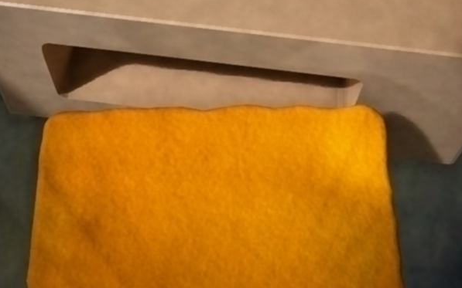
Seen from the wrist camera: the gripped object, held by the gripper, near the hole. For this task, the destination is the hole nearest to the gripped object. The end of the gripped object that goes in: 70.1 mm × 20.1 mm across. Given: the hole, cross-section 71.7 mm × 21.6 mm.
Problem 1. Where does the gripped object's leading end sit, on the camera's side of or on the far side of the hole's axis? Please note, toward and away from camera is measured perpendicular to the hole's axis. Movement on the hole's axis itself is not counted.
camera's side
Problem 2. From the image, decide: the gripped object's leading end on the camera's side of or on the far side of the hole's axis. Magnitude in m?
0.005 m to the camera's side
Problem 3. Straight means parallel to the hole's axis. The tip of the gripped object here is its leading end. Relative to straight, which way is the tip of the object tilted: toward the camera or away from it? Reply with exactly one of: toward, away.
toward
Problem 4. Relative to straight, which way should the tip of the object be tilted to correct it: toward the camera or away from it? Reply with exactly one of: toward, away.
away
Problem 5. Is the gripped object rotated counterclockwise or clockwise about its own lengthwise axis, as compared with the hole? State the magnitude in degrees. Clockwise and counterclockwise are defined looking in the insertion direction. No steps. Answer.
1 degree clockwise
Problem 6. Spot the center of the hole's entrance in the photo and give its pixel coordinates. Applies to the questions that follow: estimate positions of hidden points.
x=200, y=89
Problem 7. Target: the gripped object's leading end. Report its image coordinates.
x=215, y=118
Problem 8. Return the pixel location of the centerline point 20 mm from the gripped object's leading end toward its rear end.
x=216, y=209
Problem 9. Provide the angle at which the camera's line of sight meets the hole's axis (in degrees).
55
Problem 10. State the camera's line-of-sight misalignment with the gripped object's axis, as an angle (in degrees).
69
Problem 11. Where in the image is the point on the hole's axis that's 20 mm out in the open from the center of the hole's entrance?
x=188, y=164
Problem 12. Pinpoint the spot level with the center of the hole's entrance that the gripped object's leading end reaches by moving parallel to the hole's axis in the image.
x=221, y=79
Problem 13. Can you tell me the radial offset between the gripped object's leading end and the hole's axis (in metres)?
0.006
